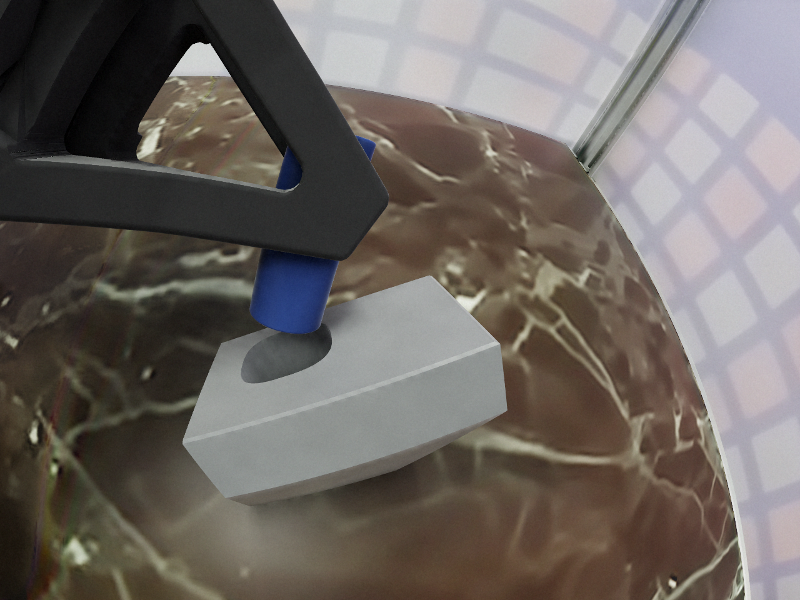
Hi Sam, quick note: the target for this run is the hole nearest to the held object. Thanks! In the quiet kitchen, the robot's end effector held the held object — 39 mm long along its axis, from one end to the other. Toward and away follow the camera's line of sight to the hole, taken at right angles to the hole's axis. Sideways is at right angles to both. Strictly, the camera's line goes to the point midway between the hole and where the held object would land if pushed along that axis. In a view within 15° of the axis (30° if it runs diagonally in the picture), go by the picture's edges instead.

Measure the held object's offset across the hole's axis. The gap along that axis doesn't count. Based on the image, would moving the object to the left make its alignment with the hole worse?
No
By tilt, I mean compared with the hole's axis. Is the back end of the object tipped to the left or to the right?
right
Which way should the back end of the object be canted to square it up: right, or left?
It should be canted left.
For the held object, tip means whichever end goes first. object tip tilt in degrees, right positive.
-31
